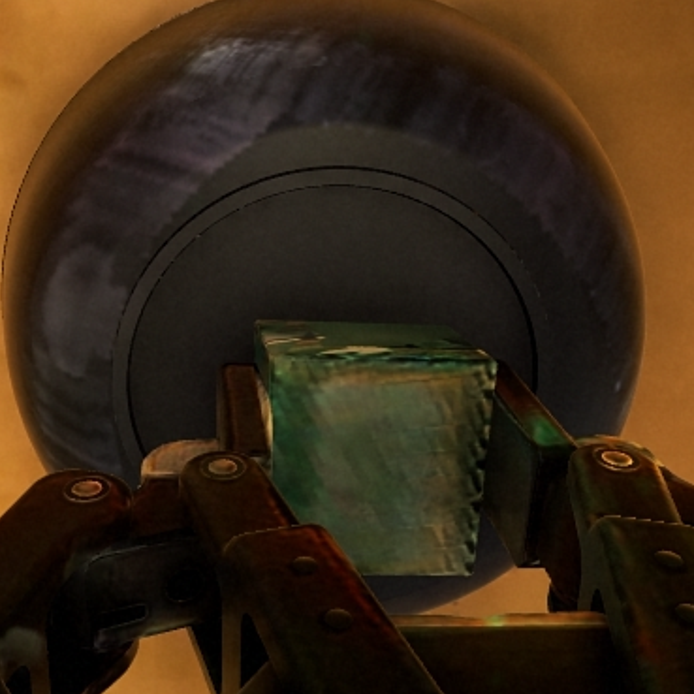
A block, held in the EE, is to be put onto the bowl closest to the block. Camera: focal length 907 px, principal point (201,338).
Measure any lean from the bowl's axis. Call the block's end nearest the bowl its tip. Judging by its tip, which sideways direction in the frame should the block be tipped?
Right

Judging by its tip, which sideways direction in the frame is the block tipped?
Left

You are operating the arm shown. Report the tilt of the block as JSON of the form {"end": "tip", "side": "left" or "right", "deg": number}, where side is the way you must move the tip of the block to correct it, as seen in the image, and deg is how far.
{"end": "tip", "side": "right", "deg": 5.1}

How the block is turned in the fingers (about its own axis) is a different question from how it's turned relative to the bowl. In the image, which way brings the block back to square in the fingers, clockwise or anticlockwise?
anticlockwise

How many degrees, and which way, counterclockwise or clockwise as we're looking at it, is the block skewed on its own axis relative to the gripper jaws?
1.7 degrees clockwise

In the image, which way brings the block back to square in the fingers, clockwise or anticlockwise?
anticlockwise

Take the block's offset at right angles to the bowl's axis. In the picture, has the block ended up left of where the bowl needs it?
No

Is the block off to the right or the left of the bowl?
It's off to the right.

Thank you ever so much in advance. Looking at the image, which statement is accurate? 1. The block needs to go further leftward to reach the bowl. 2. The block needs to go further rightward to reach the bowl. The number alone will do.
1

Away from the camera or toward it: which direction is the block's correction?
Toward the camera.

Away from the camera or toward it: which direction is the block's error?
Away from the camera.
